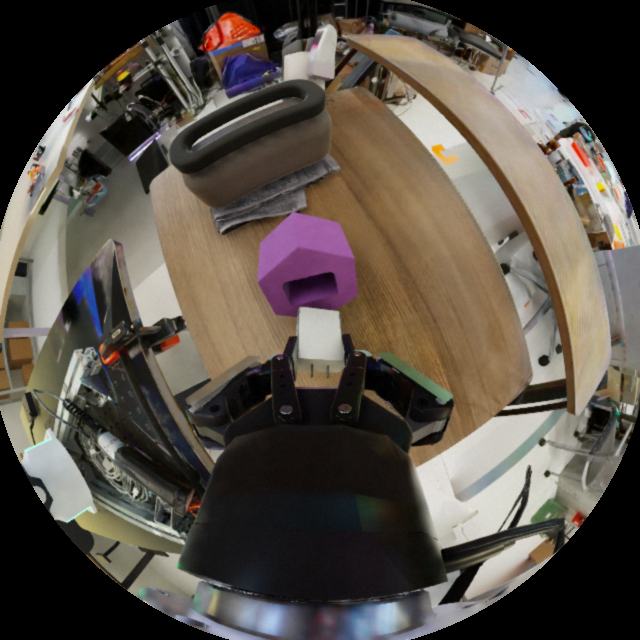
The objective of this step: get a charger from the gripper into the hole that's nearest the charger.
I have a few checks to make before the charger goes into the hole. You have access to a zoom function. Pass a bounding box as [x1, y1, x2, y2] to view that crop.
[210, 260, 400, 450]
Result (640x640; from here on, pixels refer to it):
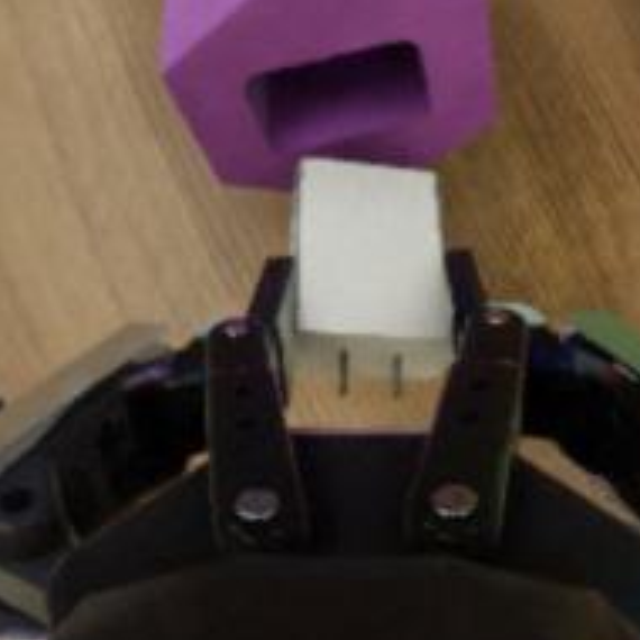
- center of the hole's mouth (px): [340, 98]
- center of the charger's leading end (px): [366, 190]
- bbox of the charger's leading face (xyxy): [293, 157, 438, 221]
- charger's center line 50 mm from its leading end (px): [368, 364]
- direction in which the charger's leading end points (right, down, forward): [-0.01, -0.80, 0.59]
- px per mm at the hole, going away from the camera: 2.9
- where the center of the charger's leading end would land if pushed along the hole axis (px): [362, 169]
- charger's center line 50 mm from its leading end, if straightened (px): [398, 361]

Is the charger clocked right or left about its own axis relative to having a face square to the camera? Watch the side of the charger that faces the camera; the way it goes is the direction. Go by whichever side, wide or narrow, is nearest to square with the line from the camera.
right

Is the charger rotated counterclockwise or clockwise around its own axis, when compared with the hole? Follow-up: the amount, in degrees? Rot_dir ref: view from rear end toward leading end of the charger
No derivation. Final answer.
clockwise, 19°

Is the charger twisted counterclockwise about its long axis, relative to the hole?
no

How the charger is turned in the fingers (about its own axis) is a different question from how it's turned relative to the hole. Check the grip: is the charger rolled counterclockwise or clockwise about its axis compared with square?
clockwise

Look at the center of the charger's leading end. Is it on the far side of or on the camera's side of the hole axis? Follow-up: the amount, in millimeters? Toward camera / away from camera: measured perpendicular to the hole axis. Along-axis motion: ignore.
far side, 28.7 mm

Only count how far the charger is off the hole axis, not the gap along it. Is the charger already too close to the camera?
No

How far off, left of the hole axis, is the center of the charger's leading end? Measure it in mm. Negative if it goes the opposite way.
-2.1
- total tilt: 8°
